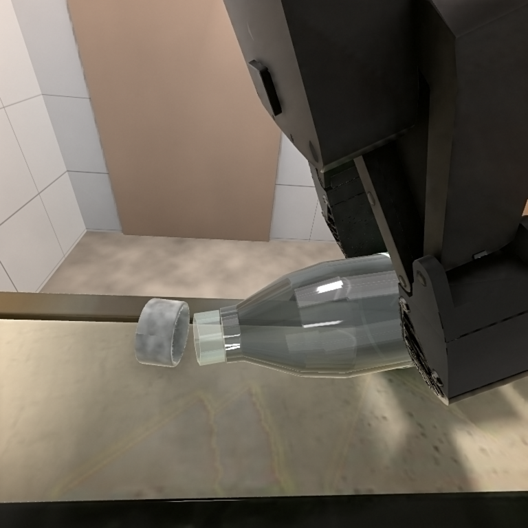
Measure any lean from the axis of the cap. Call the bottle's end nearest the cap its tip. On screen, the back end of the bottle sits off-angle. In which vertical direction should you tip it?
Down

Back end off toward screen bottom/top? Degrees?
Toward screen top, 15.4°

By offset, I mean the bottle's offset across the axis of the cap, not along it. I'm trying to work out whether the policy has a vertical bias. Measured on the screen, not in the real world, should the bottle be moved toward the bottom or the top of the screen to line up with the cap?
Top

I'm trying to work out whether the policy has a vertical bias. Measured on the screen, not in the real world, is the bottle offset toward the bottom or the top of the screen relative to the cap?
Bottom

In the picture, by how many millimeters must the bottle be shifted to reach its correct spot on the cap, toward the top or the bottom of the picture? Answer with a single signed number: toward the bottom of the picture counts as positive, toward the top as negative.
-1.7 mm

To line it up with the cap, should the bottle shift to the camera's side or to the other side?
the camera's side

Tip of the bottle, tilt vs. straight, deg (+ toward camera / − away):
4.5°

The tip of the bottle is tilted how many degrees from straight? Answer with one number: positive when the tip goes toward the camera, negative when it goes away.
+4.5°
